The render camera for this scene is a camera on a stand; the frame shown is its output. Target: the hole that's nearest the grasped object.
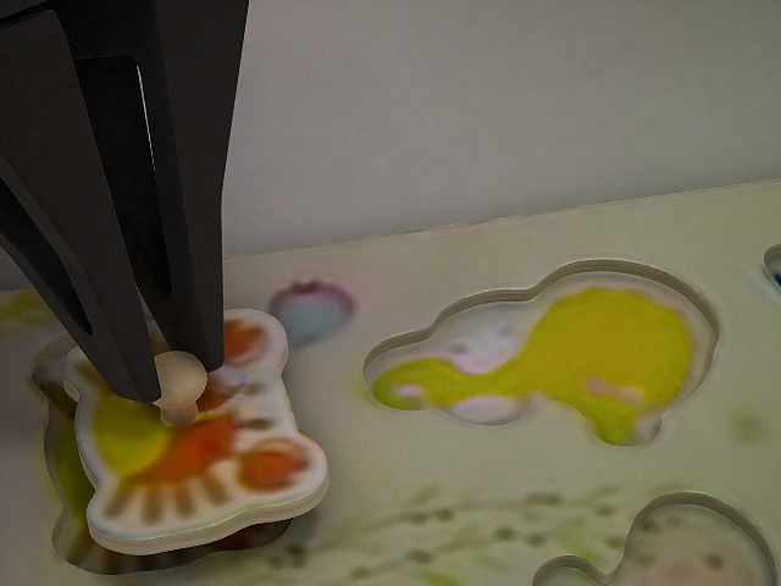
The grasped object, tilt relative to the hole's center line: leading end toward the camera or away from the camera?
toward

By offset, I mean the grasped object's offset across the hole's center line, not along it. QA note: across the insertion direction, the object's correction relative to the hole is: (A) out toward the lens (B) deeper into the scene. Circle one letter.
B

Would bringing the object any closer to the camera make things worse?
Yes

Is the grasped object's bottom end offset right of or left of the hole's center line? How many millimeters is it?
right, 6 mm

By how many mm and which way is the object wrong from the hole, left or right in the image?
6 mm right

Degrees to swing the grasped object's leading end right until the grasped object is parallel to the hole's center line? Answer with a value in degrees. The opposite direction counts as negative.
-6

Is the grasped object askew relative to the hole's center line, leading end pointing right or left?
right
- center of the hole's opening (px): (160, 437)
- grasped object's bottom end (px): (192, 430)
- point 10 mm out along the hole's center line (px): (158, 402)
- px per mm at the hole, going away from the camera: 4.2
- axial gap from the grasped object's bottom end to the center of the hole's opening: 7 mm
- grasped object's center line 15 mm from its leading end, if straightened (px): (191, 377)
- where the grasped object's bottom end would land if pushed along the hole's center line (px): (193, 452)
